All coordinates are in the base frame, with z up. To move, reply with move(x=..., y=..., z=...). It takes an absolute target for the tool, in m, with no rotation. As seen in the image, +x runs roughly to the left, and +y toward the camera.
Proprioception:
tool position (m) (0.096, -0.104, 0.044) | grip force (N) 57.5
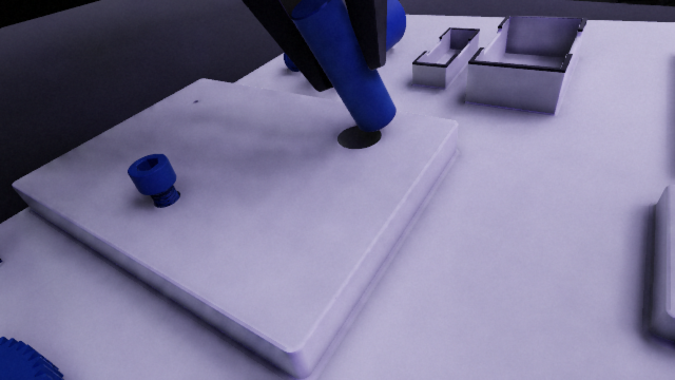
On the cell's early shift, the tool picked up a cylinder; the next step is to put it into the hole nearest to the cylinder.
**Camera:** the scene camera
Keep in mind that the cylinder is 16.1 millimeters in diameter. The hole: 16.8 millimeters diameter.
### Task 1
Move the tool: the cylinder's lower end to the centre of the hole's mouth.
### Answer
move(x=0.103, y=-0.097, z=0.040)

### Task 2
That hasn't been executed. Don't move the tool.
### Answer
move(x=0.096, y=-0.104, z=0.044)
